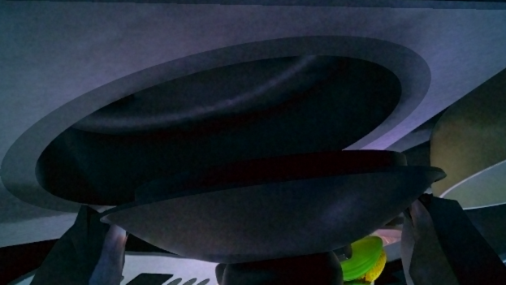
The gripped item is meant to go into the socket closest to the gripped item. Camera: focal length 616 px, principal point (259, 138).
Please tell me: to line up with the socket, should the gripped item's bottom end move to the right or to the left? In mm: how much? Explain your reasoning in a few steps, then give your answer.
Leading end at (270, 177), socket at (225, 146)
Gap along the axis ≈ 6.2 mm
Pushed straight in, it lands at (261, 144)
Its miss has a component of 34.8 px to the right
Scale that way ≈ 5.68 px/mm
Offset = 34.8 / 5.68 = 6.1 mm
Answer: left, 6.1 mm

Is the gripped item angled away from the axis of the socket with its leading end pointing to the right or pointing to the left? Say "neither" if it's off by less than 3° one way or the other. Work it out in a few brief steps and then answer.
Leading end at (270, 177)
10 mm back along its center line: (277, 234)
If it were straight, that would be at (285, 232)
The difference has a component of 7.6 px to the left
At about 5.8 px/mm, that's 7.6 / 5.8 = 1.3 mm
Its back end leans asin(1.3 / 10) = 7° that way, so its leading end points to the right
Answer: right

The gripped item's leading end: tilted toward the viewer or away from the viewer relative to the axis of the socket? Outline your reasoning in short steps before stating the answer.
Leading end at (270, 177)
10 mm back along its center line: (277, 234)
If it were straight, that would be at (285, 232)
The difference has a component of 1.3 px away from the viewer
At about 0.96 px/mm, that's 1.3 / 0.96 = 1.4 mm
Its back end leans asin(1.4 / 10) = 8° that way, so its leading end points toward the viewer
Answer: toward

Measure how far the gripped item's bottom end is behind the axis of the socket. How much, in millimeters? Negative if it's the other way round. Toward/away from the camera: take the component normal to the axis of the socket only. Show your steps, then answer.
Leading end at (270, 177), socket at (225, 146)
Gap along the axis ≈ 6.2 mm
Pushed straight in, it lands at (261, 144)
Its miss has a component of 7.4 px away from the viewer
Scale that way ≈ 1.76 px/mm
Offset = 7.4 / 1.76 = 4.2 mm
Answer: 4.2
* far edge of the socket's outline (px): (240, 188)
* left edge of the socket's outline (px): (49, 192)
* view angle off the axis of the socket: 72°
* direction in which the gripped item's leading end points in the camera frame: [-0.13, -0.98, 0.18]
